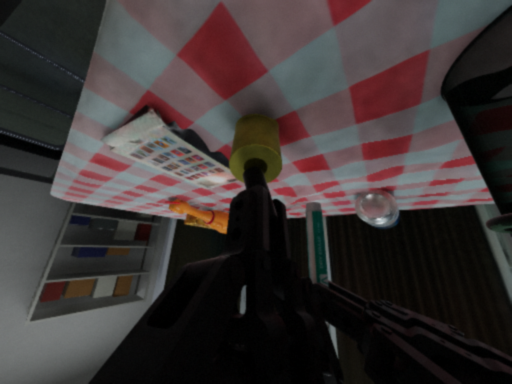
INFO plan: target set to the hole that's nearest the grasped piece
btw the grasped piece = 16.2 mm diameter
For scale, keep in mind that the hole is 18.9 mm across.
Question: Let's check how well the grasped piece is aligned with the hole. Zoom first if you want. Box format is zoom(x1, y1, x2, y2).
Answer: zoom(200, 120, 300, 220)
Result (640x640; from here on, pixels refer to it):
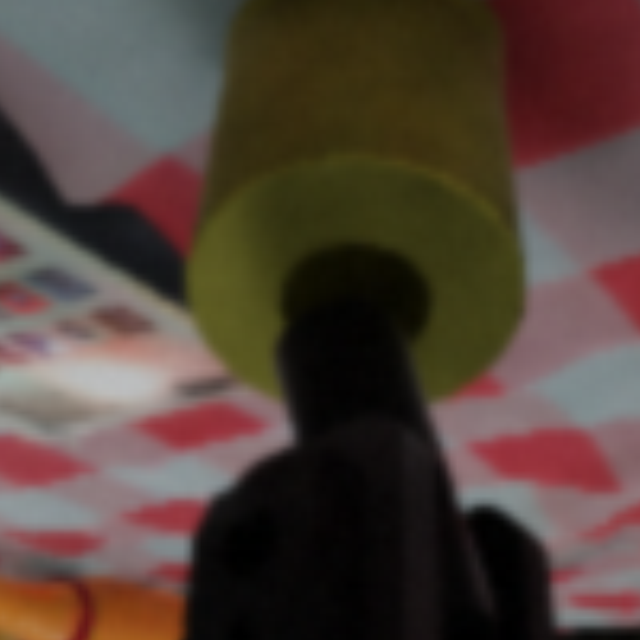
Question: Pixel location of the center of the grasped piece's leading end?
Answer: (339, 349)
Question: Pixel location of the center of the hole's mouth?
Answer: (355, 304)
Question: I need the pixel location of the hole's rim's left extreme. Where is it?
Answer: (278, 301)
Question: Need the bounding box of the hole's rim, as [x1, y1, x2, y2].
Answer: [279, 243, 432, 359]
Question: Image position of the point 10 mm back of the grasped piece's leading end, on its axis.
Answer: (356, 406)
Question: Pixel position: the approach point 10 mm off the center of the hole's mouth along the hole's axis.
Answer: (353, 361)
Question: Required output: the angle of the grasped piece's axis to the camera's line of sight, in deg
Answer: 43 degrees
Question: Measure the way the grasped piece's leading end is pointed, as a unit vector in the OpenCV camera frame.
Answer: [-0.21, -0.72, 0.66]
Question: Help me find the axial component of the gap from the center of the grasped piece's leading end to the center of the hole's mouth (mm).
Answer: 7.1 mm
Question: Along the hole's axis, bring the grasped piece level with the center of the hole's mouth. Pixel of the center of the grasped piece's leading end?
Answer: (341, 309)
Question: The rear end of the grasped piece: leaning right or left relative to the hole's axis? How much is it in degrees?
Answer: Right, 13 degrees
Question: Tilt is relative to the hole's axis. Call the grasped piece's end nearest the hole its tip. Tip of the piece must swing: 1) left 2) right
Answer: 2
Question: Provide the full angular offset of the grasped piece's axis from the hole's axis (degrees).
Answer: 13 degrees
